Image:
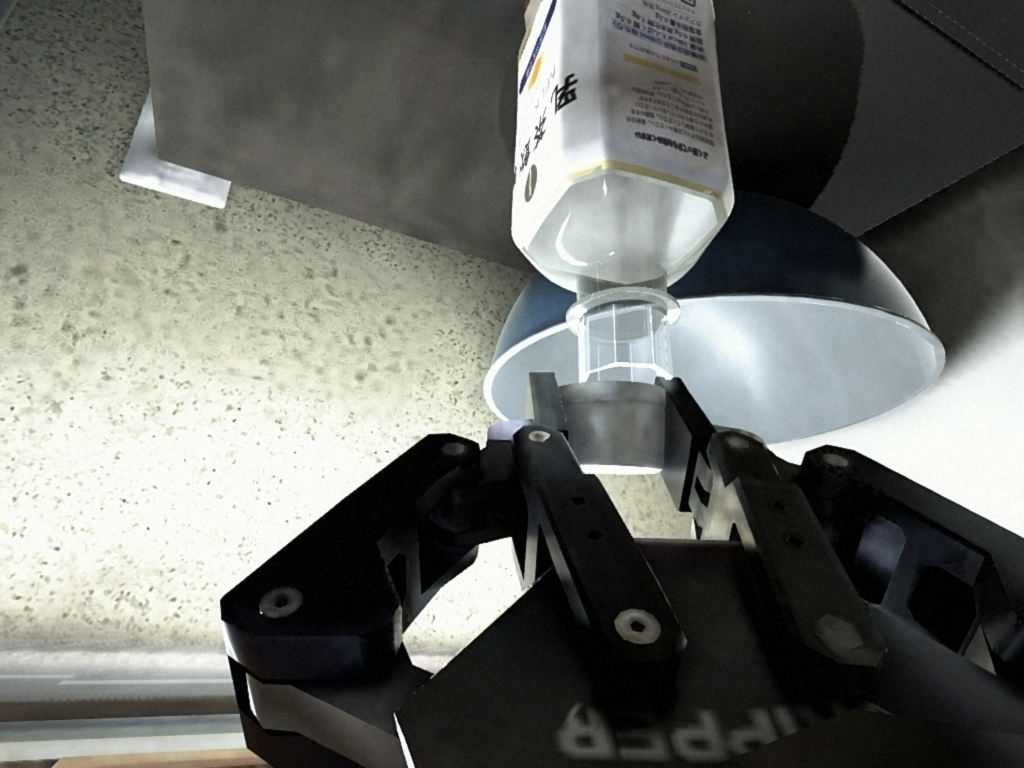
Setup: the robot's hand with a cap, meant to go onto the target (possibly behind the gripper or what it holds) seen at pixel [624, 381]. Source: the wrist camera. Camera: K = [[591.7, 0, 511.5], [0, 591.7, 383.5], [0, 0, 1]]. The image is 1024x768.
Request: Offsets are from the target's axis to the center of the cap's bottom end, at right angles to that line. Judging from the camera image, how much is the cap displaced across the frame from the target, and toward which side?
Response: 4.9 mm toward the left
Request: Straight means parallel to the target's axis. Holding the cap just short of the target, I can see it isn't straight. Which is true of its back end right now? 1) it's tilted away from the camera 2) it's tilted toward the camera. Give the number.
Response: 1
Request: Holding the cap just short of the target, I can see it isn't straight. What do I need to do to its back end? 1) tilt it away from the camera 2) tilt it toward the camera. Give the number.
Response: 2
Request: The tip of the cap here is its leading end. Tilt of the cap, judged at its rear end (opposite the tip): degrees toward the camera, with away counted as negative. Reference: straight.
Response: -10°
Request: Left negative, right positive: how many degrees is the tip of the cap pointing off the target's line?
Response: 2°
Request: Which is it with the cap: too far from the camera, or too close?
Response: Too close to the camera, 2.9 mm.
